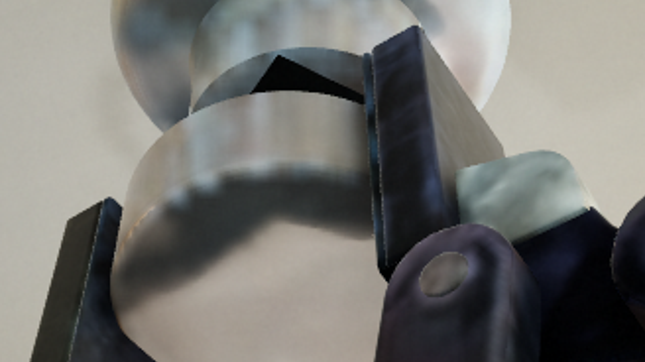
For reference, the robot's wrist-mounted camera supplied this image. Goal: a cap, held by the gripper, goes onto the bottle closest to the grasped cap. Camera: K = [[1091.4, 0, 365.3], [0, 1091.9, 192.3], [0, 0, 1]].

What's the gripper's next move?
Tilt the cap's tail end 4.4 deg away from the camera, pivoting on its leading end. Move the cap 2 mm right and 4 mm toward the camera. Then guide it straight on.
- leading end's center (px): [289, 226]
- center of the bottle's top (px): [310, 147]
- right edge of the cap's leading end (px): [450, 228]
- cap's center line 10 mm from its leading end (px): [288, 284]
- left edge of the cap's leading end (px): [124, 225]
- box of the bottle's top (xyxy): [186, 46, 433, 234]
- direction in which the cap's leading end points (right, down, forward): [-0.05, -0.63, 0.77]
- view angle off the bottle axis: 41.3 deg
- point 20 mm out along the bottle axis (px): [308, 266]
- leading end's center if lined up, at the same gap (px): [309, 205]
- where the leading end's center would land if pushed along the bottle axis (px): [291, 169]
